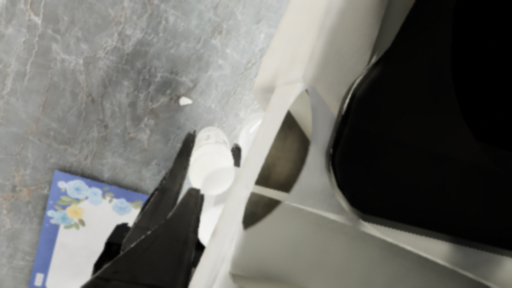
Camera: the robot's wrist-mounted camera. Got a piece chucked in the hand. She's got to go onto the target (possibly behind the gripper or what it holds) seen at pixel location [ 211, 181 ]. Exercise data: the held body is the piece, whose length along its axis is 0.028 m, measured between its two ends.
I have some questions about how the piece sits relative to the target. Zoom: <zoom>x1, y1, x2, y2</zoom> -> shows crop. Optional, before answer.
<zoom>180, 140, 280, 240</zoom>
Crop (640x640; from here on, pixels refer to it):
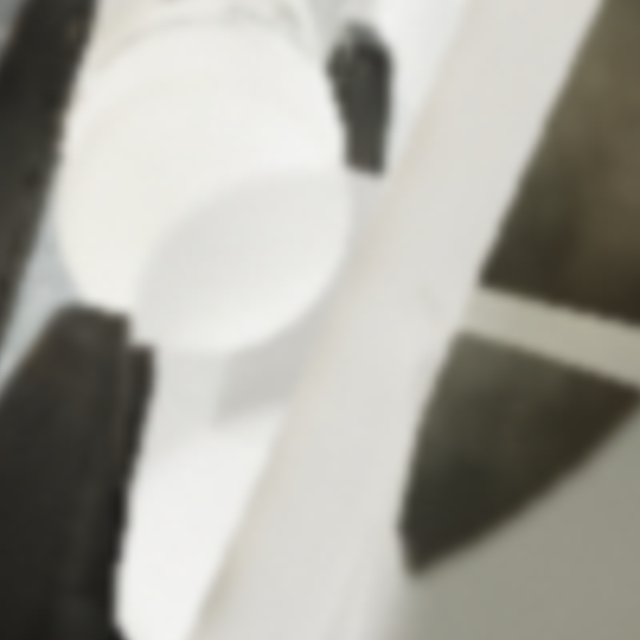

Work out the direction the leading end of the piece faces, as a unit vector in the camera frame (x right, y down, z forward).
[-0.09, -0.42, 0.90]

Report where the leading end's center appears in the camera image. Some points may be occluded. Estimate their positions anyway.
[308, 318]

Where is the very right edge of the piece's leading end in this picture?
[482, 321]

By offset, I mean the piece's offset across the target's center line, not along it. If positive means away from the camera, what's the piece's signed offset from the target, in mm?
-2 mm

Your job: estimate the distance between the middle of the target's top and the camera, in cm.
15.6 cm

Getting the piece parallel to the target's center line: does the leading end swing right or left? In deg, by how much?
0.4° right

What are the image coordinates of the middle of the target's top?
[202, 264]

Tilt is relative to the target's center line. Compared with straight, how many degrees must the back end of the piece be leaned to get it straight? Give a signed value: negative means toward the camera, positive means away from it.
-3.6°

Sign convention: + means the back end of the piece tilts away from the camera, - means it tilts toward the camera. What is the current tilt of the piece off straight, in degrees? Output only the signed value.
+3.6

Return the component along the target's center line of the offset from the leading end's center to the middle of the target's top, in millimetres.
12

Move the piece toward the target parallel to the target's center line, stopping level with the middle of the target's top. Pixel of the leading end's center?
[307, 242]

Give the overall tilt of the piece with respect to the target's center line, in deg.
3.6
